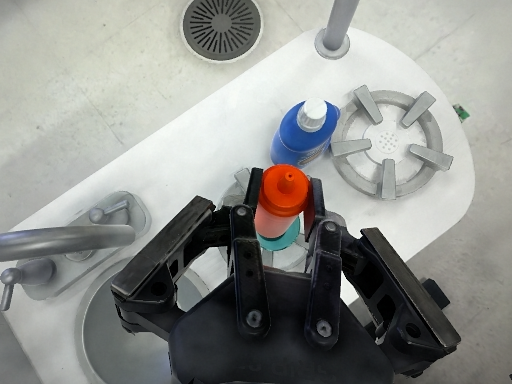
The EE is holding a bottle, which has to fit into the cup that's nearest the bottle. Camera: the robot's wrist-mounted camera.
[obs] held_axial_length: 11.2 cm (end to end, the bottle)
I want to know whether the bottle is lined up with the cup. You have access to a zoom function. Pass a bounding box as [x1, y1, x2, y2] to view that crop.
[200, 170, 330, 300]
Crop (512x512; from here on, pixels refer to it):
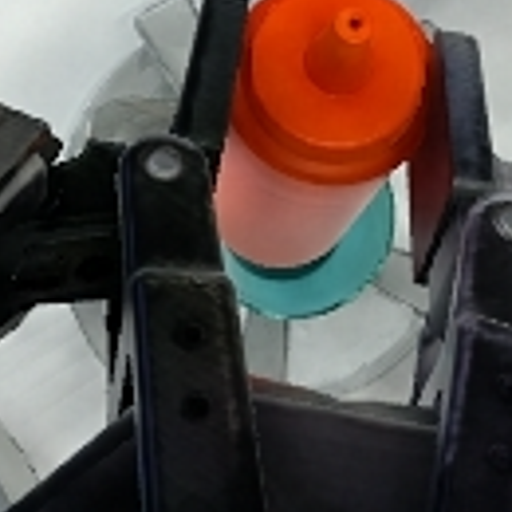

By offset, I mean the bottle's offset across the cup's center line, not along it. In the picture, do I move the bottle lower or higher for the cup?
Move it lower in the picture.

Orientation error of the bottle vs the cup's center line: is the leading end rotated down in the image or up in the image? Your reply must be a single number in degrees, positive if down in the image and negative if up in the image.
10

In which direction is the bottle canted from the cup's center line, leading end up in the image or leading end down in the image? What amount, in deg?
10° down

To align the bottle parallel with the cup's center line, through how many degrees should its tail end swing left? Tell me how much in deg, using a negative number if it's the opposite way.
4

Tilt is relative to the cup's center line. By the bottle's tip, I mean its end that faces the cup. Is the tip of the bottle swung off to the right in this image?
No.

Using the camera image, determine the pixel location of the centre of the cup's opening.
(291, 213)

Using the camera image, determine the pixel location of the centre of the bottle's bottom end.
(278, 192)

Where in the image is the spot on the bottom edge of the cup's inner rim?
(292, 315)

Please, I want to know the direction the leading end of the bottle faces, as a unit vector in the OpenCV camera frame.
[-0.05, 0.30, 0.95]

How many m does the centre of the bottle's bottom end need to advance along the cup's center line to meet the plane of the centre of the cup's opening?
Unclear from nearly end-on: probably 0.000 to 0.024 m. A look from the side would settle it.

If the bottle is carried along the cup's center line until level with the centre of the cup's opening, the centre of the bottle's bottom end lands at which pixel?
(277, 193)

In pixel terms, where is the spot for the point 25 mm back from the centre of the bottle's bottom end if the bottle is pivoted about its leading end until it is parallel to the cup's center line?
(282, 186)
